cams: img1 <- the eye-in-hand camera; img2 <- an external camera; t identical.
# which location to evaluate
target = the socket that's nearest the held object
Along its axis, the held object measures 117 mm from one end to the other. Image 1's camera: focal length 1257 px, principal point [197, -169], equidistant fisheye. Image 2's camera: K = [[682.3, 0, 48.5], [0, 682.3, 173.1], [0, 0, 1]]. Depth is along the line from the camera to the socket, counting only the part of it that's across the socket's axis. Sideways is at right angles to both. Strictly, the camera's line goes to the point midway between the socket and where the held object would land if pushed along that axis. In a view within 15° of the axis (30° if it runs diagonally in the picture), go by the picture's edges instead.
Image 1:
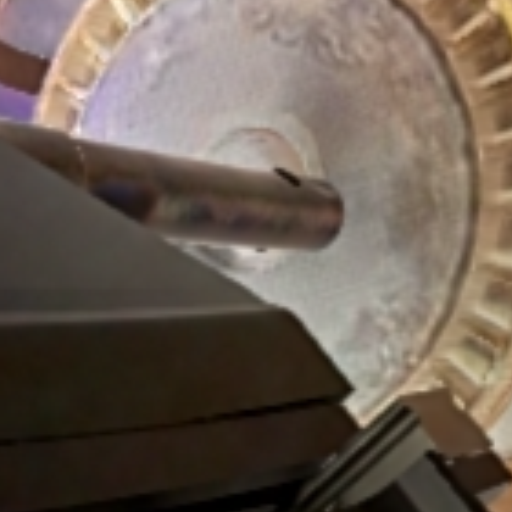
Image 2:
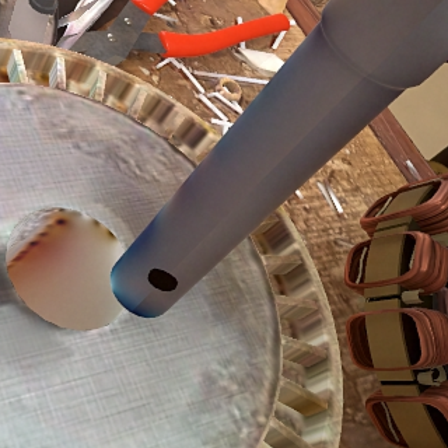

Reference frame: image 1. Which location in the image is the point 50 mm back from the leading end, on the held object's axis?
[133, 192]
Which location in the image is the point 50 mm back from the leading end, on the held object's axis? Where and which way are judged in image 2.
[285, 134]
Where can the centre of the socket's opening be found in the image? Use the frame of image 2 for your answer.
[71, 265]
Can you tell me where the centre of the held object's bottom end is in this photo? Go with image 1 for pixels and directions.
[313, 215]
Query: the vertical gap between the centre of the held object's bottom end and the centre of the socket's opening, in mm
0.2 mm
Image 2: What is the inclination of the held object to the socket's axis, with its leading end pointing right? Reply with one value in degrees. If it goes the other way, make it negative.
1
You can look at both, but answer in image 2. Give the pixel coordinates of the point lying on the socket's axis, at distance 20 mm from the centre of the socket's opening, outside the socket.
[112, 213]
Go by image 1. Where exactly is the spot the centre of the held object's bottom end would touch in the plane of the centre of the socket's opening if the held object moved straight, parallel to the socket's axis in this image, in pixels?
[314, 215]
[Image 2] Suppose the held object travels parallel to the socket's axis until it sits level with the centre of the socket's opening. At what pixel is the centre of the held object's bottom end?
[140, 287]
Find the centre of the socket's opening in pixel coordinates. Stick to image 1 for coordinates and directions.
[249, 197]
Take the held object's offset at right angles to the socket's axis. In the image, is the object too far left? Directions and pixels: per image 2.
No
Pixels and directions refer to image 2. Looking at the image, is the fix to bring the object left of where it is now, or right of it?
The fix is to bring it left.
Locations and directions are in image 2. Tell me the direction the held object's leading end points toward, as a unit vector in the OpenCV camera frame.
[-0.33, 0.58, 0.75]
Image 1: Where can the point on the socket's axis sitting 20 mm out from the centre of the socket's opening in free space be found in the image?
[183, 189]
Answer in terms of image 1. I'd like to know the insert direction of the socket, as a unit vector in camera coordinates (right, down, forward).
[0.61, 0.29, 0.73]
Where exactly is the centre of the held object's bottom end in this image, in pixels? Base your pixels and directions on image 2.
[140, 287]
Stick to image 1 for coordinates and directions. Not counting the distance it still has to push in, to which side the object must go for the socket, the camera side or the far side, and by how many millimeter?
To the far side, 15.1 mm.
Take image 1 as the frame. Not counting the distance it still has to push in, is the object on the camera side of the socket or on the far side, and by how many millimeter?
On the camera side, 15.1 mm.
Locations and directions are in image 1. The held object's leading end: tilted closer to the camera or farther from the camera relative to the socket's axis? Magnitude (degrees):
Closer, 1 degree
